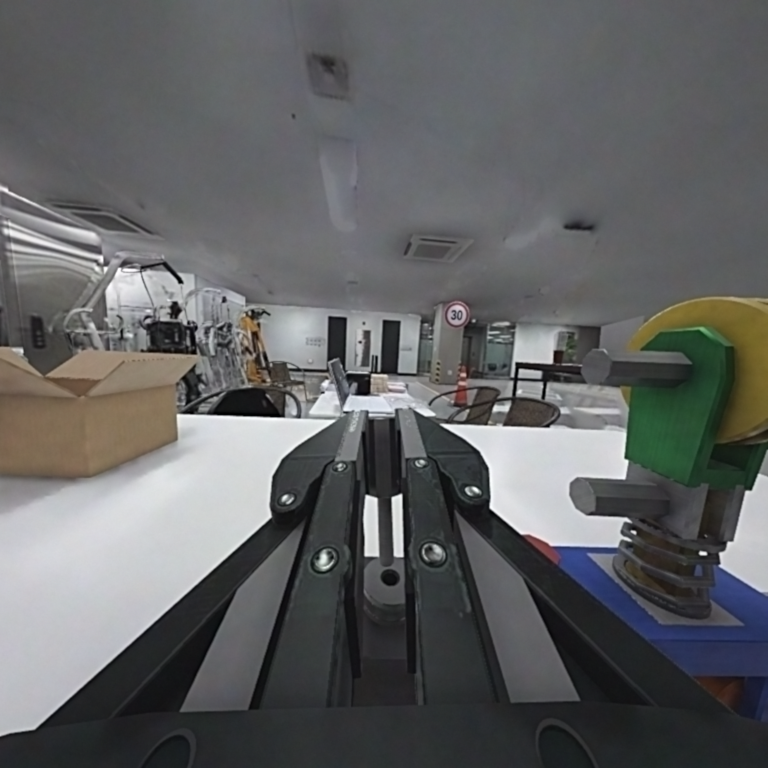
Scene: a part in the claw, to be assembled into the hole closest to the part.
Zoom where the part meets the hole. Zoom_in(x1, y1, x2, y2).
zoom_in(260, 500, 440, 680)
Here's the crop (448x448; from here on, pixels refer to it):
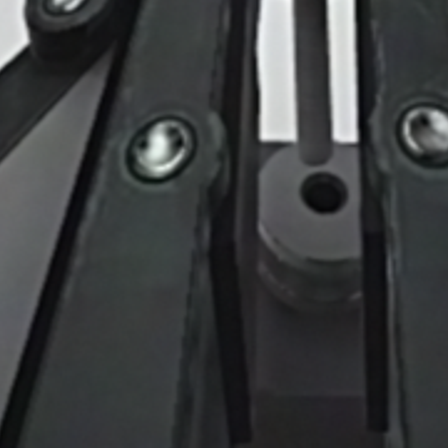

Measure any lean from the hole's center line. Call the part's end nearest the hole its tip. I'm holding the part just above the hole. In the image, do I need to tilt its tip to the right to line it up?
No

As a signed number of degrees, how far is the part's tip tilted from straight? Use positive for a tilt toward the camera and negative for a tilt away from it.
+15.7°

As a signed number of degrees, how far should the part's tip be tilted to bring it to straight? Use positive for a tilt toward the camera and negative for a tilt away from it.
-15.7°

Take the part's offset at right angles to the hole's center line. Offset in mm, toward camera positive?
9.3 mm

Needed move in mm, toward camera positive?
-9.3 mm

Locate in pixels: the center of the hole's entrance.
(324, 192)

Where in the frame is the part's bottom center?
(315, 158)

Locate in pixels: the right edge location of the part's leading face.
(334, 158)

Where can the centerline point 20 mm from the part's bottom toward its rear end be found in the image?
(310, 22)

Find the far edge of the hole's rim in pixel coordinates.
(324, 174)

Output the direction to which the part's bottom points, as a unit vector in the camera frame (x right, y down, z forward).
[0.04, 0.99, -0.16]

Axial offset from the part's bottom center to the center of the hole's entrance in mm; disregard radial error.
14.8 mm

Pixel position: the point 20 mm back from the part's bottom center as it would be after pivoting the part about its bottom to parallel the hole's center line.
(322, 40)

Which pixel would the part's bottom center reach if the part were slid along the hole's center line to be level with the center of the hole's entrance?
(310, 243)
